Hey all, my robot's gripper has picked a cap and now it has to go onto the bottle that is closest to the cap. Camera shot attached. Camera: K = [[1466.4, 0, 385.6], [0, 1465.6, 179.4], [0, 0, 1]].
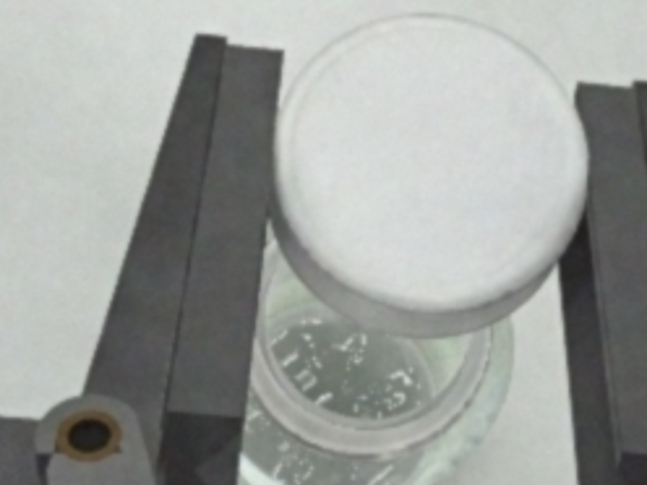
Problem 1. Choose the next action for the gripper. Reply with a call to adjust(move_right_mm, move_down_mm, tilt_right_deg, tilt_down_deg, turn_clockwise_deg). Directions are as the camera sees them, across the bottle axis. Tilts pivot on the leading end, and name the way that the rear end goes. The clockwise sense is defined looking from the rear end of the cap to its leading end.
adjust(-4.6, 11.9, -1, 6, 0)

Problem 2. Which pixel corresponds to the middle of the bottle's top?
[369, 313]

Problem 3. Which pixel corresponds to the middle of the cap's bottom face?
[420, 188]

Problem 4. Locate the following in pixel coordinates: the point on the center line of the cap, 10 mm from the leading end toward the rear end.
[429, 162]

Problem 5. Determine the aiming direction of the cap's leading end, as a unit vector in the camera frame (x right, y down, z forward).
[-0.09, 0.33, 0.94]

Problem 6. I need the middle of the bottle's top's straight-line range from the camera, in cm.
22.2 cm

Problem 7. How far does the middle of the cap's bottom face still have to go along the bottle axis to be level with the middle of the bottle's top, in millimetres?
Unclear from nearly end-on: probably 14 to 37 mm. A side view would help.

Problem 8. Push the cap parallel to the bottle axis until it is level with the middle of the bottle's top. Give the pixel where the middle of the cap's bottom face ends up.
[400, 237]

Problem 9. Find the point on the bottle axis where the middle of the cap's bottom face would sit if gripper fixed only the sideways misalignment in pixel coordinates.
[385, 277]
